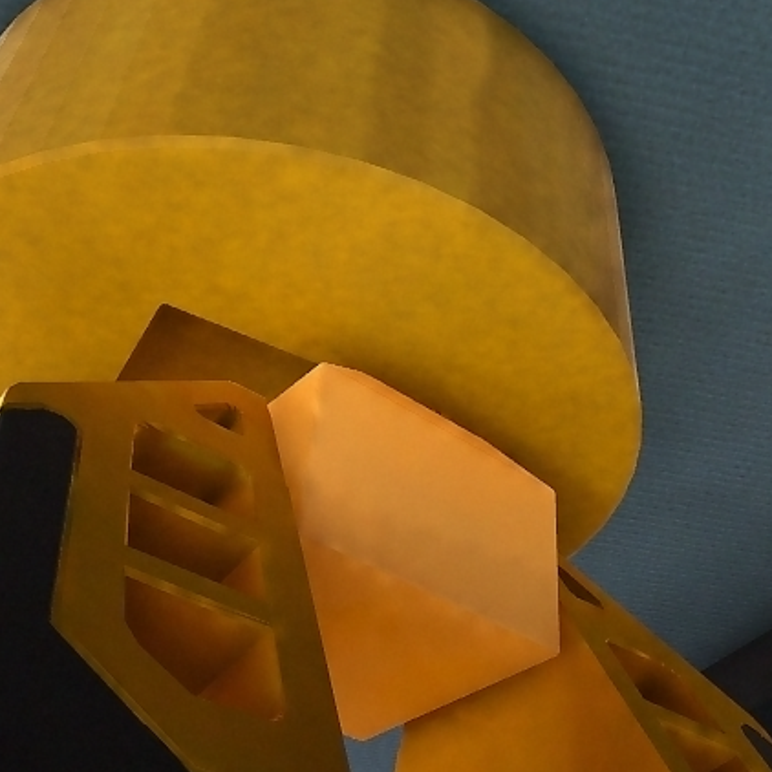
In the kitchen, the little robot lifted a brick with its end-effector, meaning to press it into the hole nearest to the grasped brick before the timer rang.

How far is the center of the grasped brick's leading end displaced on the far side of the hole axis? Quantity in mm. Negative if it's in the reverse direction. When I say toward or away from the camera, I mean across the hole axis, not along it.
-7

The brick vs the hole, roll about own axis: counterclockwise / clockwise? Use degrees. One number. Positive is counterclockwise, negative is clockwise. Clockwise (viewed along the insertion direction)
-10.4

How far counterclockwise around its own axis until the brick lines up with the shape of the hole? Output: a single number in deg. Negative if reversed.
10.4

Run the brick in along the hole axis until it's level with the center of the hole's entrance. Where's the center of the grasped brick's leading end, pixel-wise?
(360,428)

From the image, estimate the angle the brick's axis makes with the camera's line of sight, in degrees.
55.1 degrees

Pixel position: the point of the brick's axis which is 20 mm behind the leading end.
(338,615)

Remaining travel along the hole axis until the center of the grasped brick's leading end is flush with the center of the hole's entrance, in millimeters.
4 mm

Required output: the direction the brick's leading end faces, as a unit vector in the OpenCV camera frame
[0.04, -0.74, 0.68]

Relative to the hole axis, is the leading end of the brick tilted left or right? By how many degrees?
Right, 0.6 degrees

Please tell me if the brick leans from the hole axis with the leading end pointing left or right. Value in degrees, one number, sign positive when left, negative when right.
-0.6

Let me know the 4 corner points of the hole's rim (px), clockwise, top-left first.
(161,302), (463,421), (323,562), (58,476)

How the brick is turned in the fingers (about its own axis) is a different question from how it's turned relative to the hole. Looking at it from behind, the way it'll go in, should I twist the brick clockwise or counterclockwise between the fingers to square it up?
counterclockwise

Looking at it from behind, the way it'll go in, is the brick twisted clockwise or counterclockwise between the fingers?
clockwise

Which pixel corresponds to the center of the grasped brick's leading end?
(357,456)

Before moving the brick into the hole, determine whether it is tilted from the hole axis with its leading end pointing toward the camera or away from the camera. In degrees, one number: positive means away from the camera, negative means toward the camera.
-1.4

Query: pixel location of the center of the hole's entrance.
(253,450)
